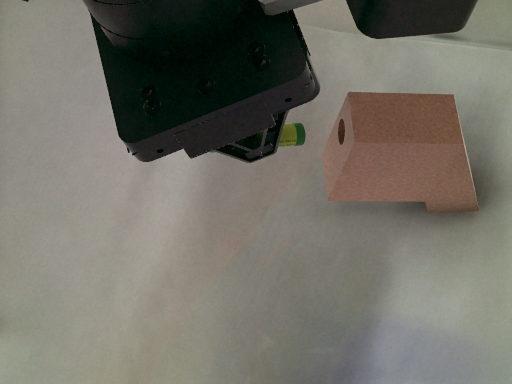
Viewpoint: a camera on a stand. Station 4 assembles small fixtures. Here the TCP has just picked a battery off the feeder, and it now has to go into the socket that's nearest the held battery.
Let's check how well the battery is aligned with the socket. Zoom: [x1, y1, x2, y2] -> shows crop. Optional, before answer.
[260, 80, 360, 180]
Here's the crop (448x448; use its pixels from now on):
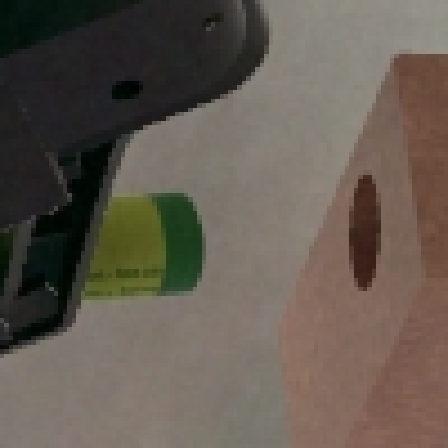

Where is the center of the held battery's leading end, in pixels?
(196, 241)

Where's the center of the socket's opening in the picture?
(364, 232)

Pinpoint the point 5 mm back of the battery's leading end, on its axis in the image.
(148, 245)

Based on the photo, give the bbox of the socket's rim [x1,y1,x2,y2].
[349, 173, 380, 290]

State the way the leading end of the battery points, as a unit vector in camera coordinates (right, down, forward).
[0.94, -0.09, 0.33]

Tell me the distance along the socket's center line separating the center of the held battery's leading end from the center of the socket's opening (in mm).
15.0 mm

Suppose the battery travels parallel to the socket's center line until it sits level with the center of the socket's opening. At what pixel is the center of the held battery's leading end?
(344, 244)

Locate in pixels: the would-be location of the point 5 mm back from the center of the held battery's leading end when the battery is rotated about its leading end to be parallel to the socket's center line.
(146, 240)

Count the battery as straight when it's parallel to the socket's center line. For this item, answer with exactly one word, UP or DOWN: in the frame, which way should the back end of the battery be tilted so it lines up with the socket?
UP

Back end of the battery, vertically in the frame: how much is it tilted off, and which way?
5°, down

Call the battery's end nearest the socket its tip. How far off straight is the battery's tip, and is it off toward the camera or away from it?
10°, away from the camera

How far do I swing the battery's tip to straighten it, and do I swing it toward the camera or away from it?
10°, toward the camera

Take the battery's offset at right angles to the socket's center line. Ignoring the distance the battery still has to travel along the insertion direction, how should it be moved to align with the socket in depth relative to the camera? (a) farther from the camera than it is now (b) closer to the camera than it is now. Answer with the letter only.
b

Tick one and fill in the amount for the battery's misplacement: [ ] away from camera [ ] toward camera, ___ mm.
Away from camera, 7.7 mm
